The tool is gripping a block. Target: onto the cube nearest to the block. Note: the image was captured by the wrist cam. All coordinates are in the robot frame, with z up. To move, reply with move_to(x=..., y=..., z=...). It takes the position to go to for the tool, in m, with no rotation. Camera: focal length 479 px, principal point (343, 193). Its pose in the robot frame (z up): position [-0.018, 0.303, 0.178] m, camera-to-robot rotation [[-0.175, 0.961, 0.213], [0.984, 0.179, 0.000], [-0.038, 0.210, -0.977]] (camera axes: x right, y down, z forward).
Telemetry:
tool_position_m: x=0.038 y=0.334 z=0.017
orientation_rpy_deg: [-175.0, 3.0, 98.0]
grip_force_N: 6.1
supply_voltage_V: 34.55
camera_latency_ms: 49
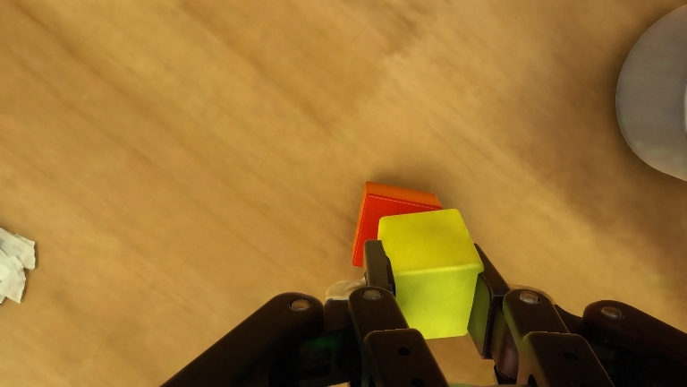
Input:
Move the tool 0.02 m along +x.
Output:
move_to(x=0.058, y=0.334, z=0.017)
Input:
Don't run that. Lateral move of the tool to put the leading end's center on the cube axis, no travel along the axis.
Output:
move_to(x=0.043, y=0.330, z=0.017)
